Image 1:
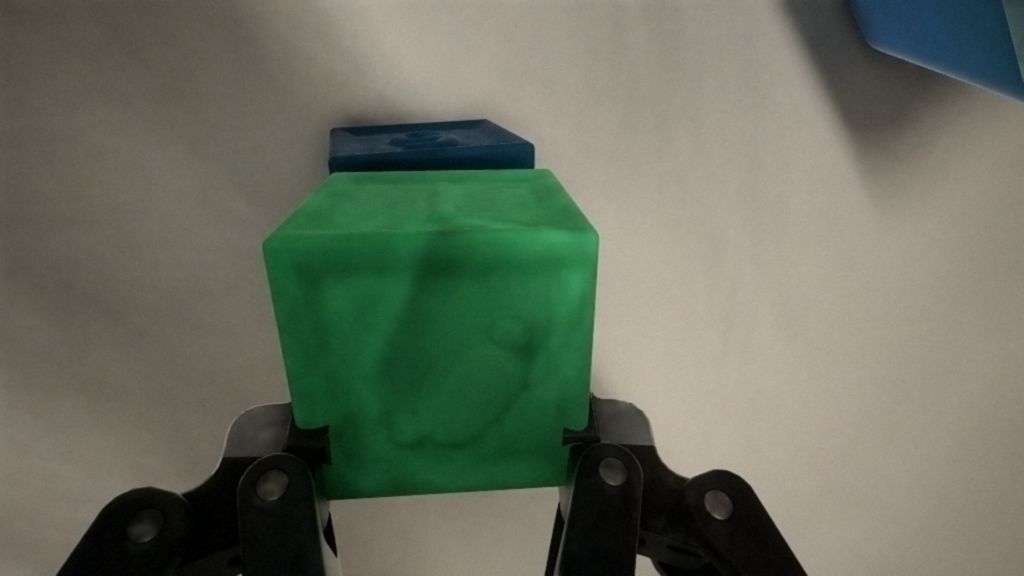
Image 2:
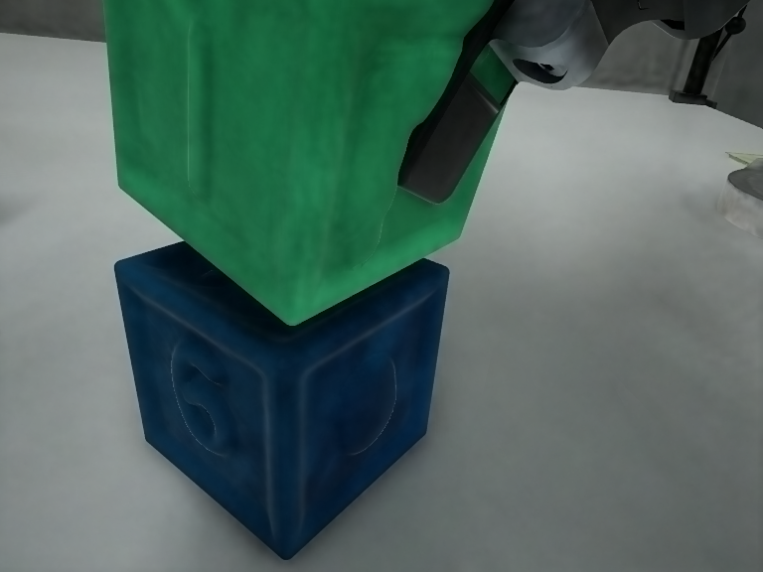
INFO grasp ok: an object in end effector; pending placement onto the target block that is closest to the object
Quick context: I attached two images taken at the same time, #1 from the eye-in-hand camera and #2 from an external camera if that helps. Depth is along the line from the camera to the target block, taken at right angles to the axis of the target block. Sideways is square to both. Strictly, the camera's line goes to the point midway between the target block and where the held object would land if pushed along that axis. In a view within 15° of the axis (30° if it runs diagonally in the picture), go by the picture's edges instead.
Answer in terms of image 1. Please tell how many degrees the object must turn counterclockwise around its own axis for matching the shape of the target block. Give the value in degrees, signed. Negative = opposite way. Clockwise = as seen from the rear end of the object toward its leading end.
+1

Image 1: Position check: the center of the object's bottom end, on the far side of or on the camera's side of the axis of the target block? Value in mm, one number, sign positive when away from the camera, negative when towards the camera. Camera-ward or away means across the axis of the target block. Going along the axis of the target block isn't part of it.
+2

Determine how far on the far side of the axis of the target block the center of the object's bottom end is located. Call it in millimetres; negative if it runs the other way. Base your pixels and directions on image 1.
+2

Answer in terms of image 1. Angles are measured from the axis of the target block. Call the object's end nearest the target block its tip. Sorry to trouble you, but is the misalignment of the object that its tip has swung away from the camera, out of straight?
Yes

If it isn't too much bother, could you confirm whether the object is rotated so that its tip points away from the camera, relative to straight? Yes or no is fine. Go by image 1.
Yes

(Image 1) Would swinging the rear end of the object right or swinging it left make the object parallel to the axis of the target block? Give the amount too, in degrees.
10 degrees right

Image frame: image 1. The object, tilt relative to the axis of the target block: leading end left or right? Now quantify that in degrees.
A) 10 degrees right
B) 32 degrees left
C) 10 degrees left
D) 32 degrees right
A

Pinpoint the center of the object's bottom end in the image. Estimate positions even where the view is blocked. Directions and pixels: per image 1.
x=448, y=270

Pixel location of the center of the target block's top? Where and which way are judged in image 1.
x=443, y=248

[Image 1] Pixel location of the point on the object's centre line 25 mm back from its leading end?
x=445, y=311

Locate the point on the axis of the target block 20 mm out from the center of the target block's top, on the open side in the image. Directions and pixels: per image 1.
x=456, y=275

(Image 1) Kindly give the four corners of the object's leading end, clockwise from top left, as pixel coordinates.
x=330, y=171, x=552, y=167, x=547, y=354, x=355, y=363

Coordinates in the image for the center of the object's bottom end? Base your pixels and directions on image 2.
x=298, y=216

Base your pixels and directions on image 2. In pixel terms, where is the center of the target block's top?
x=288, y=263

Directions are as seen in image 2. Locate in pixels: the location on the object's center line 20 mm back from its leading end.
x=310, y=131

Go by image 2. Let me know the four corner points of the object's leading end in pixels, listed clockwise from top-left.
x=114, y=188, x=303, y=146, x=461, y=241, x=290, y=333

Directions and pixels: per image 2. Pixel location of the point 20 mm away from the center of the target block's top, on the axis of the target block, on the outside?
x=288, y=178

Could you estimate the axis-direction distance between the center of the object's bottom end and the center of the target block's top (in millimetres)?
11

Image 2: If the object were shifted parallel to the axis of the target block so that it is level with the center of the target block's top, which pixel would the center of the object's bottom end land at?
x=298, y=261

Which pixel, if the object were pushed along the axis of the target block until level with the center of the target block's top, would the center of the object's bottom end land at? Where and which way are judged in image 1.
x=441, y=256

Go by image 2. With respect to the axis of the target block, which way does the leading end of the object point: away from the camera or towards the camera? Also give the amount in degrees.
9 degrees away
